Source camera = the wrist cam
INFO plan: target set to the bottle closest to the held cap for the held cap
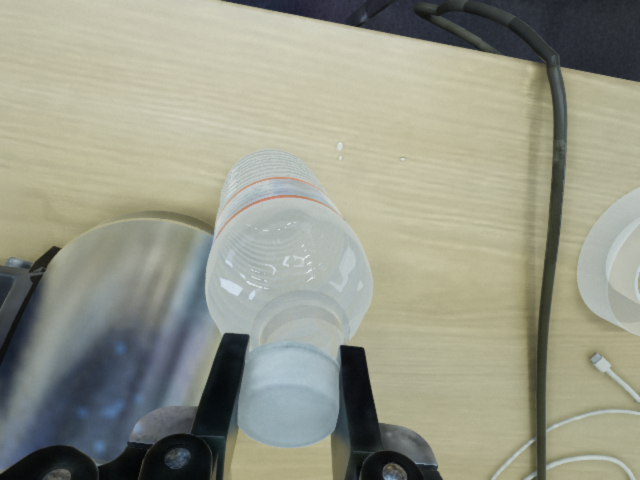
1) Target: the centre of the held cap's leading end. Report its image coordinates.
(289, 379)

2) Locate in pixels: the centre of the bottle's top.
(305, 357)

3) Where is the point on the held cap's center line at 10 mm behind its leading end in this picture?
(287, 411)

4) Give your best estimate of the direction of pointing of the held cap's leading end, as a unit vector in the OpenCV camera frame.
[0.00, -0.53, 0.85]

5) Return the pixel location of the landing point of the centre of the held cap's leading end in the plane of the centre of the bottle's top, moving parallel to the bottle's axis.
(287, 364)

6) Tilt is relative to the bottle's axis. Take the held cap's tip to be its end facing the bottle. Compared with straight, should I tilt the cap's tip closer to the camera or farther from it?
Farther from the camera.

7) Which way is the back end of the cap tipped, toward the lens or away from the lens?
Away from the lens

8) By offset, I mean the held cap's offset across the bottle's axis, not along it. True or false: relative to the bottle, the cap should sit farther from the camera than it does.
False

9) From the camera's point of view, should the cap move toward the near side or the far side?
Toward the near side.

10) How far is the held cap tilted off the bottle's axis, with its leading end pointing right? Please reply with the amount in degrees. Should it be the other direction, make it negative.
10
